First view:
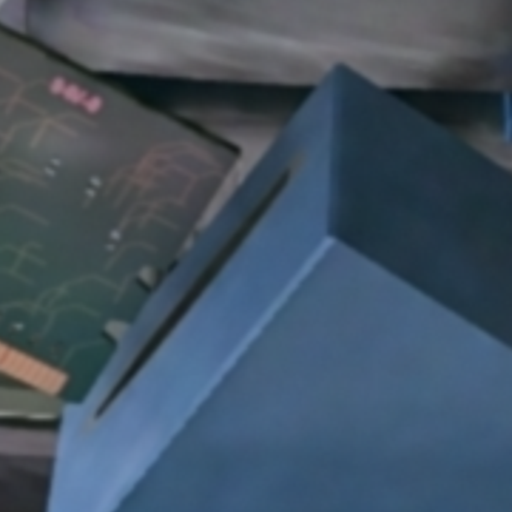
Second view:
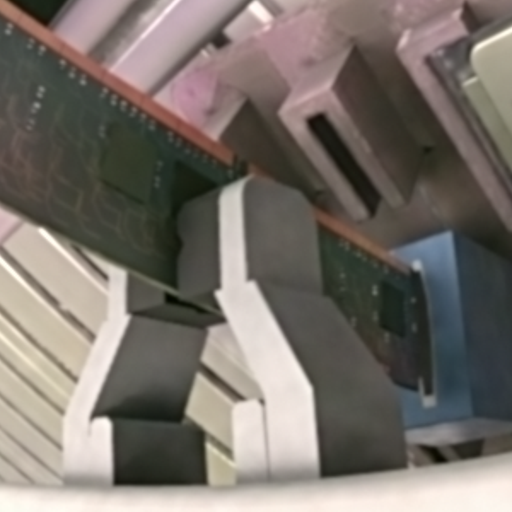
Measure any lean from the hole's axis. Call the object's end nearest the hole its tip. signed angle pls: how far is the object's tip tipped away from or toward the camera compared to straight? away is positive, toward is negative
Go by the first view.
-2°
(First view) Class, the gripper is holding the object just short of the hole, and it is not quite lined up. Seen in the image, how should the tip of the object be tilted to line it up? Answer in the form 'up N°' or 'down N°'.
down 5°
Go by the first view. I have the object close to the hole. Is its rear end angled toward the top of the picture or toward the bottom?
Bottom
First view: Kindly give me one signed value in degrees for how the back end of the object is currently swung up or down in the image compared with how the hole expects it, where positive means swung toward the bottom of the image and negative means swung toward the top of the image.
+5°
